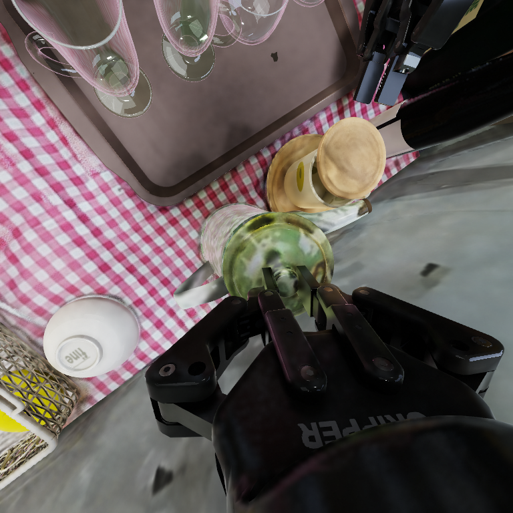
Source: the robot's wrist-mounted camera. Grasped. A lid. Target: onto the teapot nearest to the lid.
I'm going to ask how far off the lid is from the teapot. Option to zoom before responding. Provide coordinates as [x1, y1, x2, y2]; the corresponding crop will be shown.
[160, 160, 330, 330]
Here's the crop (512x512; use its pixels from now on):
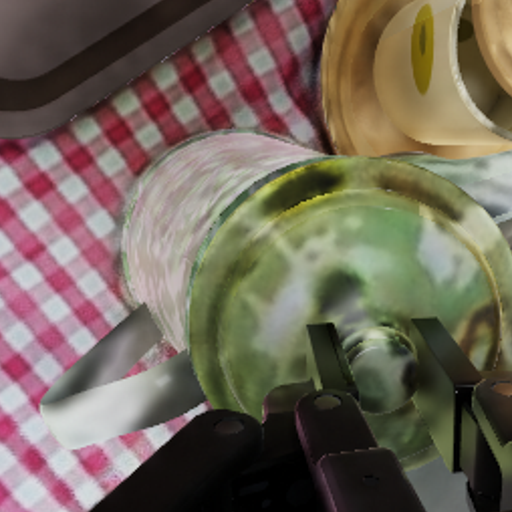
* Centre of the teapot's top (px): (340, 317)
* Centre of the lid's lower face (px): (357, 328)
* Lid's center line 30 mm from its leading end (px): (377, 372)
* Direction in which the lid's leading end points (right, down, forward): [-0.07, -0.31, 0.95]
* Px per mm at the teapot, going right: 3.1
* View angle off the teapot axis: 22.8 degrees
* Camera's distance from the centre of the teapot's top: 20.9 cm
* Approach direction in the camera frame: [-0.25, -0.18, 0.95]
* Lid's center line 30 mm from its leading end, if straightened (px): (399, 356)
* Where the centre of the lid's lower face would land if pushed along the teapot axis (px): (339, 316)
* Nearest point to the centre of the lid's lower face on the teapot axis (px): (357, 328)
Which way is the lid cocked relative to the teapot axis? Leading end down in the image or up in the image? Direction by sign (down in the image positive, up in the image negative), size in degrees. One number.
-7.3
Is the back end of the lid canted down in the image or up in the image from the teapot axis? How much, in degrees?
Down, 7.3 degrees
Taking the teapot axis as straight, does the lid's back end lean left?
Yes
